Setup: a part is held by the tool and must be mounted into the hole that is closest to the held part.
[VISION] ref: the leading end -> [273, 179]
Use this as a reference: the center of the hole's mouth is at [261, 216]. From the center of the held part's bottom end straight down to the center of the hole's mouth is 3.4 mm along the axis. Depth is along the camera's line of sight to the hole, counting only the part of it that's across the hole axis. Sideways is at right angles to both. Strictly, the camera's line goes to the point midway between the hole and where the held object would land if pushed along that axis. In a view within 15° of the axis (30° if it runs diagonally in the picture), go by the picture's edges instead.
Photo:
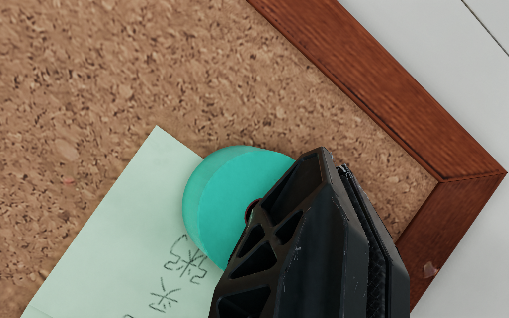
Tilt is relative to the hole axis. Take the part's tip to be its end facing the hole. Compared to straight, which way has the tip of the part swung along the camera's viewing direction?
Toward the camera
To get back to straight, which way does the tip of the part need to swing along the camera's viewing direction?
Away from the camera
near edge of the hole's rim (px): [247, 210]
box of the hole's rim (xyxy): [246, 199, 277, 232]
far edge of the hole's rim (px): [276, 222]
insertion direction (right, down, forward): [-0.33, -0.09, 0.94]
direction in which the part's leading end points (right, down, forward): [-0.48, -0.15, 0.86]
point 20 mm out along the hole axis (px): [292, 232]
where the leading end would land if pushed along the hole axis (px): [268, 177]
